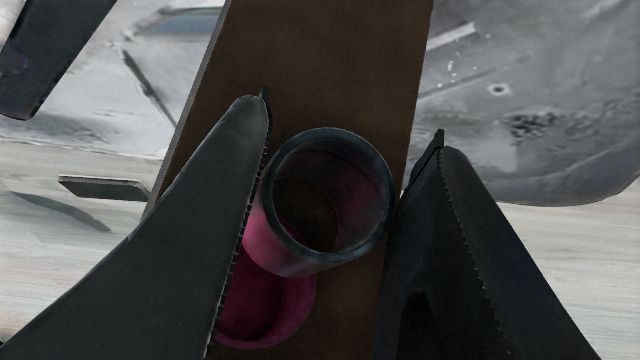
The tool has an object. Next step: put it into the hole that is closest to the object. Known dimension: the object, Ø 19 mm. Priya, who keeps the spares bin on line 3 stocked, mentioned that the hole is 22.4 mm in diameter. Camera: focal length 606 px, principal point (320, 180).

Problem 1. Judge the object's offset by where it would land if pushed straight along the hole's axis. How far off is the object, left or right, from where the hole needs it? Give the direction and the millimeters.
5.8 mm right

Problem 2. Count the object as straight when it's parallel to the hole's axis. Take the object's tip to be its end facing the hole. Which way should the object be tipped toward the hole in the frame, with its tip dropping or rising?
dropping

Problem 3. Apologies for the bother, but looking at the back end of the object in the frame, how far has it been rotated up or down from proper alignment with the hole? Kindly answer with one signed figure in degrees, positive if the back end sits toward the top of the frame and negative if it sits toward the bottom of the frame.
-8°

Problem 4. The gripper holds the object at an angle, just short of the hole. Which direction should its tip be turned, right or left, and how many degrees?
Left, 8 degrees

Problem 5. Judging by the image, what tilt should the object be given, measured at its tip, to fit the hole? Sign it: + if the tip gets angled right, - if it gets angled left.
-8°

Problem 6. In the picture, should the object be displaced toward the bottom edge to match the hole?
Yes

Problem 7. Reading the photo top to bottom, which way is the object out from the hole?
Toward the top
